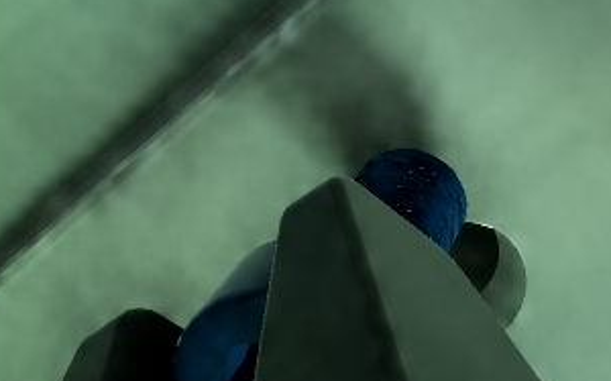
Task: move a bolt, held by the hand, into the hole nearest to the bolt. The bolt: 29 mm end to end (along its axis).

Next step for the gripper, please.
Swing the bolt's back end 19° right and 15° up in the image, pivoting on its leading end. Move the bolt 4.3 mm right and 6.7 mm down in the image. Then slide it straight in.
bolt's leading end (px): (410, 199)
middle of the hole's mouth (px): (464, 283)
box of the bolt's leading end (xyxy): [355, 146, 467, 252]
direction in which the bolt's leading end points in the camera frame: [0.30, -0.36, 0.88]
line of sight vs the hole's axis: 12°
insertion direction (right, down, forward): [-0.03, -0.11, 0.99]
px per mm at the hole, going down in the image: 13.4
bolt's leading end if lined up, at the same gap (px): (470, 292)
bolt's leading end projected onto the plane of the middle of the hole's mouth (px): (406, 193)
